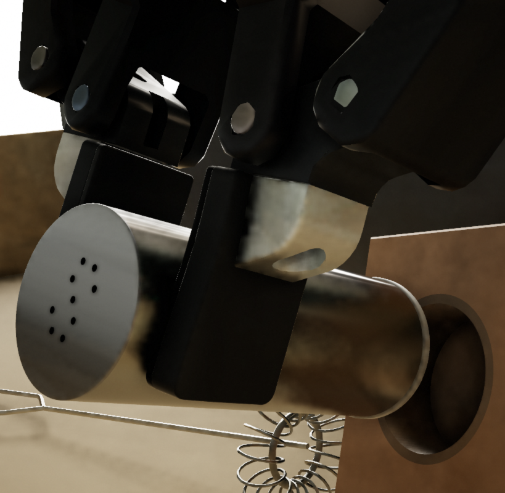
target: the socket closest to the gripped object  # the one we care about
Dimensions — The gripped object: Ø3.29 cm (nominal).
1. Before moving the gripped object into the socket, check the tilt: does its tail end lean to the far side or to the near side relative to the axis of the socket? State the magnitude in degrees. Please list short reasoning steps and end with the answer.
Leading end at (370, 347)
50 mm back along its center line: (212, 320)
If it were straight, that would be at (176, 309)
The difference has a component of 29.9 px to the near side
At about 2.42 px/mm, that's 29.9 / 2.42 = 12.4 mm
Its tail end leans asin(12.4 / 50) = 14° that way, so its leading end points to the far side
So: near side, 14°

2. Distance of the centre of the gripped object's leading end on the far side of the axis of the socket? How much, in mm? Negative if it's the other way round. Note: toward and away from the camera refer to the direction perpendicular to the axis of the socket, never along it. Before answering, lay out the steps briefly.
Leading end at (370, 347), socket at (429, 377)
Gap along the axis ≈ 7.8 mm
Pushed straight in, it lands at (395, 352)
Its miss has a component of 37.3 px to the far side
Scale that way ≈ 2.88 px/mm
Offset = 37.3 / 2.88 = 13.0 mm
So: 13.0
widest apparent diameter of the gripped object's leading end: 141 px
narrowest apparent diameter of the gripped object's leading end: 113 px
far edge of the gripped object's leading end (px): (317, 338)
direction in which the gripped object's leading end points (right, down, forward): [0.59, 0.20, 0.78]
